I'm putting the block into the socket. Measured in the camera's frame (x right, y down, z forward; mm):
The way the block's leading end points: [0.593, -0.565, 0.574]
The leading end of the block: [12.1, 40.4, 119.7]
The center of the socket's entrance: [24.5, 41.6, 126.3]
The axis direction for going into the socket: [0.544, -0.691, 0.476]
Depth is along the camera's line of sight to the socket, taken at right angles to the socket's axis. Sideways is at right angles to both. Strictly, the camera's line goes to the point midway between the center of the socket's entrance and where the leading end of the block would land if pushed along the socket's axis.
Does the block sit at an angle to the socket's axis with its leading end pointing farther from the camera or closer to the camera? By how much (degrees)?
Farther, 9 degrees

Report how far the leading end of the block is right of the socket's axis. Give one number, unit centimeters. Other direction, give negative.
-0.9

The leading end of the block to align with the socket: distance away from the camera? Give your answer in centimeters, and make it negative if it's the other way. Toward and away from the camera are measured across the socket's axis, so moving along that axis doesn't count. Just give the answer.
0.6
